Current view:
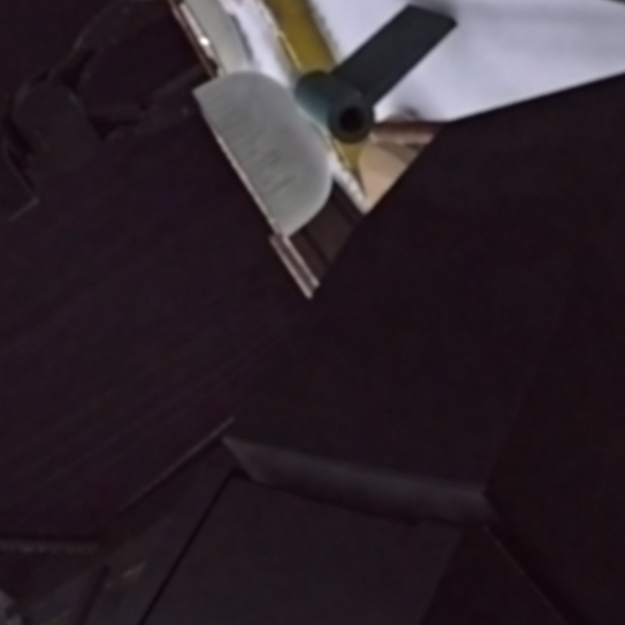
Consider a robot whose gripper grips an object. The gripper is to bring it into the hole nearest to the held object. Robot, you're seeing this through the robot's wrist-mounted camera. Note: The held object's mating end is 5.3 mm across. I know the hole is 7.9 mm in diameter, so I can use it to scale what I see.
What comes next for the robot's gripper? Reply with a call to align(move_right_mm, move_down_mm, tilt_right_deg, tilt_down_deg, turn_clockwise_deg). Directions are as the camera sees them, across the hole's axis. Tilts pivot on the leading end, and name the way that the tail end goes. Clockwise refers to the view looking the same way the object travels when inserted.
align(-4.2, -1.0, -2, 15, 0)
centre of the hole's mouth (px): [351, 119]
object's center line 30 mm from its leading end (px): [429, 131]
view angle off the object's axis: 23°
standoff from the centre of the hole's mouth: 9.1 mm
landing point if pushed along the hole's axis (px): [366, 121]
